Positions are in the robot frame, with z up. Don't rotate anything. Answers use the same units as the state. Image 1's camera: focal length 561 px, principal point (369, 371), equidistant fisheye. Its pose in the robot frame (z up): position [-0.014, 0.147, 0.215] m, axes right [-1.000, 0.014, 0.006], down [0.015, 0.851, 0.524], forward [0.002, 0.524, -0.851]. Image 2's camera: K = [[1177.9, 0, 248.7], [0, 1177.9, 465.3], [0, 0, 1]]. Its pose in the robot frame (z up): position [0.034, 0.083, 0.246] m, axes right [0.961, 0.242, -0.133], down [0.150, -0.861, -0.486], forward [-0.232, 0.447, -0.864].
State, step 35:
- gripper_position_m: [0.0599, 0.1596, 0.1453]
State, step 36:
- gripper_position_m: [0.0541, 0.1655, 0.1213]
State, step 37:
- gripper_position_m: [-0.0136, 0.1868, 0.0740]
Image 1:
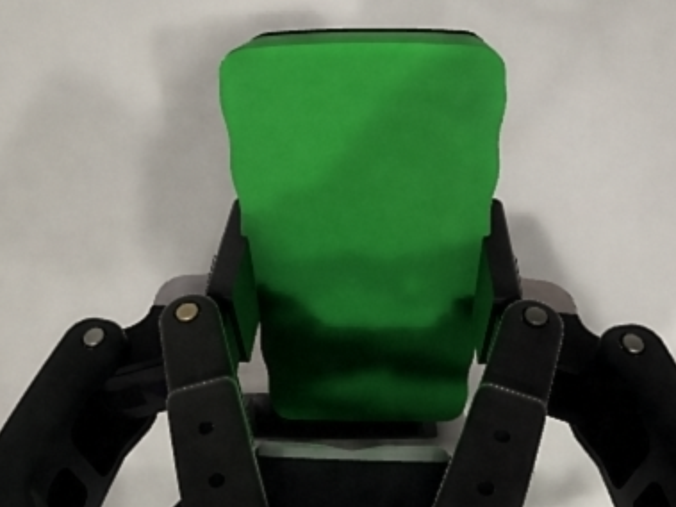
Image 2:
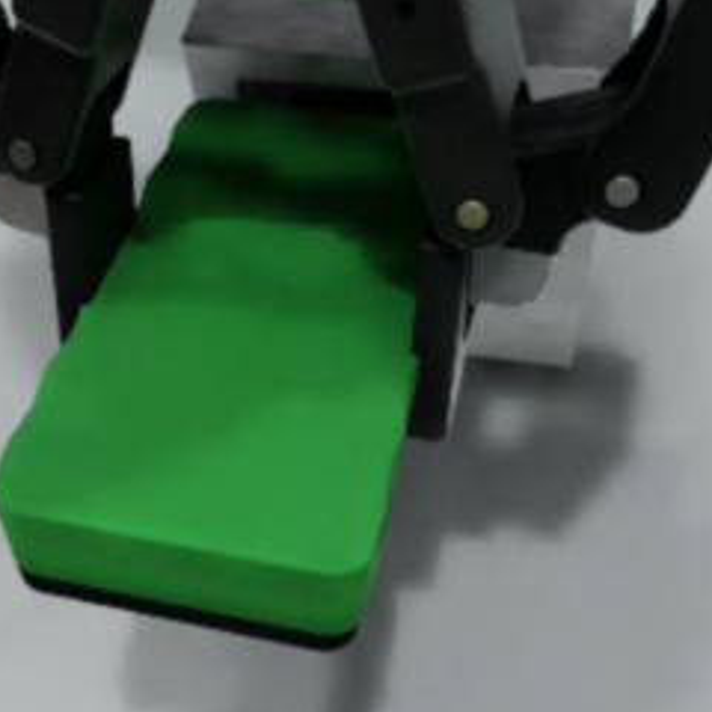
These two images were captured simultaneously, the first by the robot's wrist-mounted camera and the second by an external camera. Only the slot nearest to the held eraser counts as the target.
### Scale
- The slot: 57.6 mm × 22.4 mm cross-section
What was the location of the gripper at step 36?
[0.0541, 0.1655, 0.1213]

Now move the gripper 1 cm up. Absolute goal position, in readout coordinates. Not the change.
[-0.0136, 0.1868, 0.0840]
